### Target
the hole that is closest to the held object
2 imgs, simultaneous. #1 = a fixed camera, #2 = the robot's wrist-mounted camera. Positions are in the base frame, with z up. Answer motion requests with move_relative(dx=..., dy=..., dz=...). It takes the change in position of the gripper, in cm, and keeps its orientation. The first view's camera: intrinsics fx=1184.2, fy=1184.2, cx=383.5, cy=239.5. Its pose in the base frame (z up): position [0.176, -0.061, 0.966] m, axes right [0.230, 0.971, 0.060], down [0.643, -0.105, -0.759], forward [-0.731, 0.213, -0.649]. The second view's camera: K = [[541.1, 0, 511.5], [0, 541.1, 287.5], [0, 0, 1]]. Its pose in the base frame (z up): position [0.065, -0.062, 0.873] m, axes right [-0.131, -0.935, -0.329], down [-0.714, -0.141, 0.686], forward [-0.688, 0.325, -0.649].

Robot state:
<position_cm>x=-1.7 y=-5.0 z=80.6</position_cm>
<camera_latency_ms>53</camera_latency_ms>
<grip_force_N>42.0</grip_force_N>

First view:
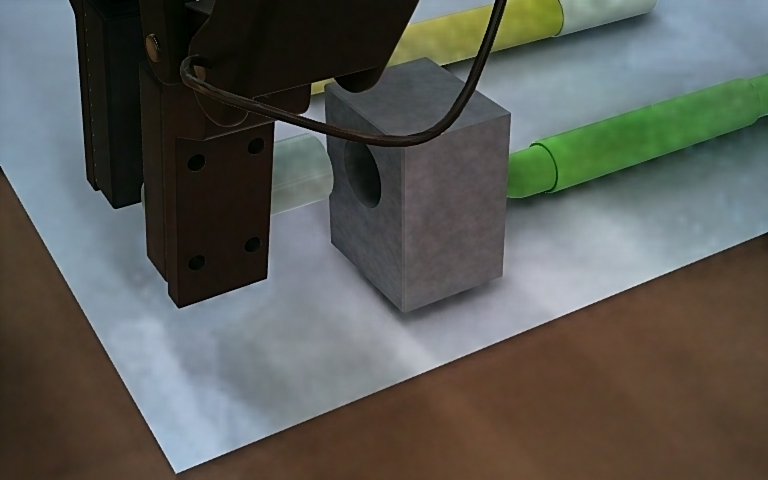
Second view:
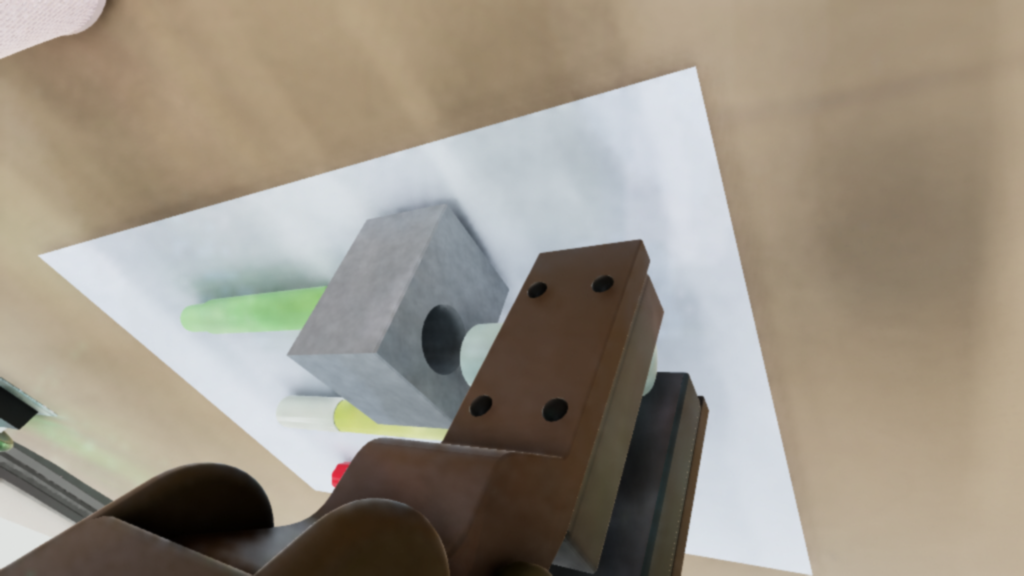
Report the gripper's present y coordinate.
-5.0
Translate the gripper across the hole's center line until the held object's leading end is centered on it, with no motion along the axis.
move_relative(dx=0.3, dy=0.1, dz=-0.3)
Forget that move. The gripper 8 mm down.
move_relative(dx=0.0, dy=0.0, dz=-0.8)
